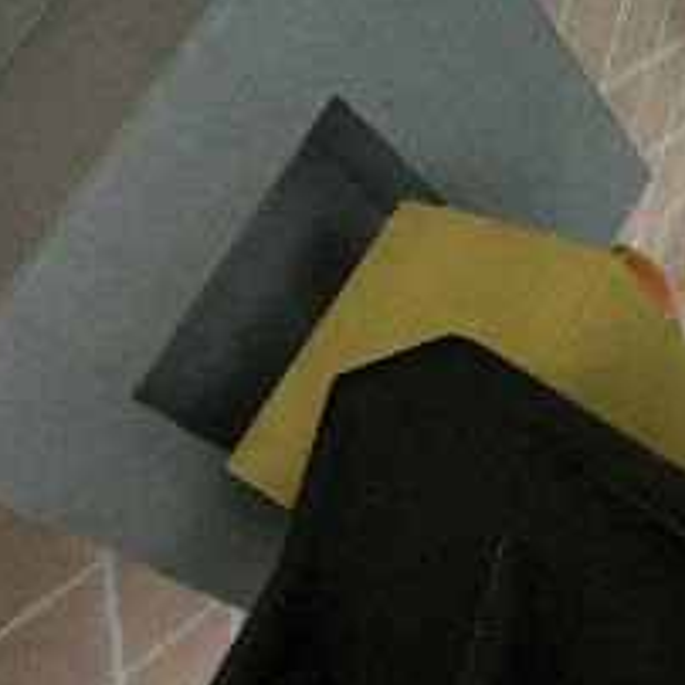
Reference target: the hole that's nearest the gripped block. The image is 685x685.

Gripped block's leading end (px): (408, 398)
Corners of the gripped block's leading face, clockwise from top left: (402, 190), (552, 347), (414, 576), (221, 463)
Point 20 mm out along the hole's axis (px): (466, 376)
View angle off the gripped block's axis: 43°
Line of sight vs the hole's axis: 39°
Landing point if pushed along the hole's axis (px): (381, 386)
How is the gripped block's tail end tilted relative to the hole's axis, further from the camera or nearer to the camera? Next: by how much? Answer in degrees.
0°
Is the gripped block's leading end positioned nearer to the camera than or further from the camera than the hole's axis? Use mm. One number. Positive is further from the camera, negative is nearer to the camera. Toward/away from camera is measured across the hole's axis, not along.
7.4
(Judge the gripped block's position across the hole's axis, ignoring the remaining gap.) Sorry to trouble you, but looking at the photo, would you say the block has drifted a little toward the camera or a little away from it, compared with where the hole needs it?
away
